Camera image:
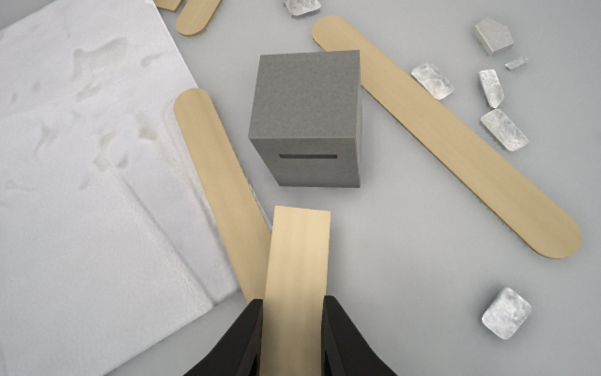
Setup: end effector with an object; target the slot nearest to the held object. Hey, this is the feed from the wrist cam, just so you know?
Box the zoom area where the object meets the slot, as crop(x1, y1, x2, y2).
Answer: crop(180, 76, 480, 376)
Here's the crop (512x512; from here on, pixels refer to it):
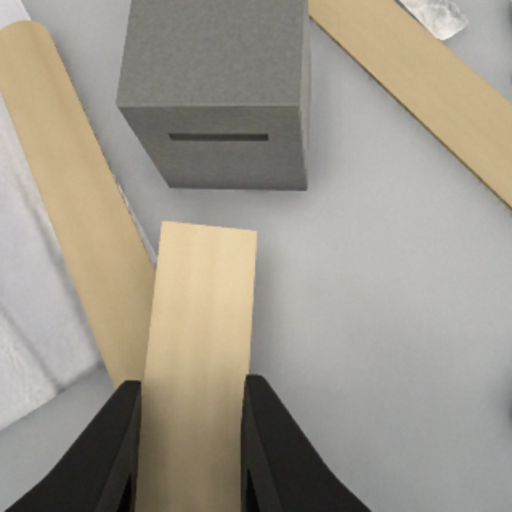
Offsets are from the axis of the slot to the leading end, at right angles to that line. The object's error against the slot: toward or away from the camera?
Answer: Away
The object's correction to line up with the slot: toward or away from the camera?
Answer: Toward
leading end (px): (209, 227)
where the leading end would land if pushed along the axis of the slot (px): (217, 140)
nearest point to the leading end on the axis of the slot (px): (210, 224)
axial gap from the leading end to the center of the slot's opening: 18.9 mm
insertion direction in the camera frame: [0.09, -0.94, 0.34]
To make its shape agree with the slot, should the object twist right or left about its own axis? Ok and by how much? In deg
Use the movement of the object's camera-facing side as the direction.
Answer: 15.4° left
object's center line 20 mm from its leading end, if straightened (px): (200, 328)
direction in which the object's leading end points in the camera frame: [0.08, -0.94, 0.34]
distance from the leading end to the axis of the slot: 1.7 mm
